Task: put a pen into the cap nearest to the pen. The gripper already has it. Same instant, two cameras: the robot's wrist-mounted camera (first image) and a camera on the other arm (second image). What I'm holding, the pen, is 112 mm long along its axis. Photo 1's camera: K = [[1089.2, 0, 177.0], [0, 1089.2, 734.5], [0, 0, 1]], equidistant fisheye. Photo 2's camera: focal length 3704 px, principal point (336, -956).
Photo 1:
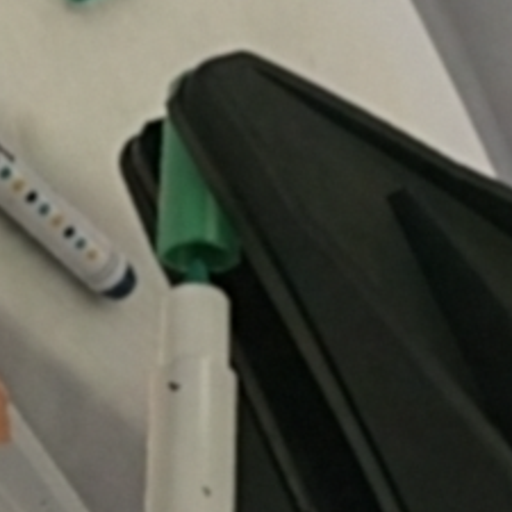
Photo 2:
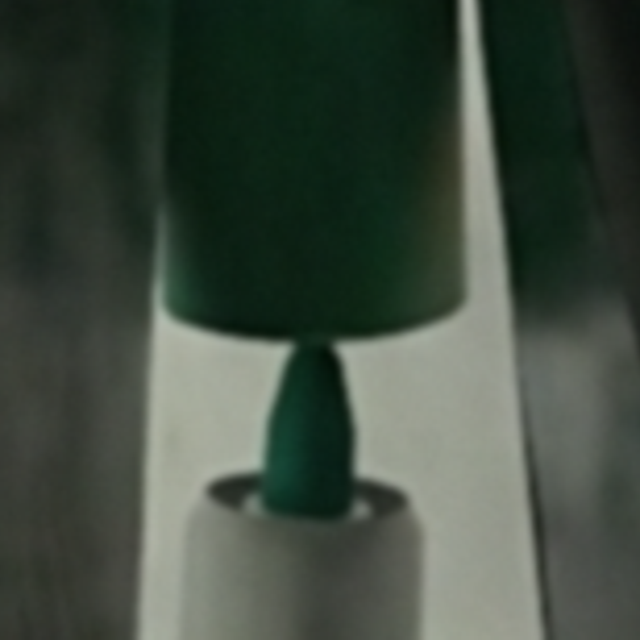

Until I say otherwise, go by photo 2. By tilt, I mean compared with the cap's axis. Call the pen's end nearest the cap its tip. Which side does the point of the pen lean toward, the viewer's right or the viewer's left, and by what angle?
The viewer's right, 4.0°
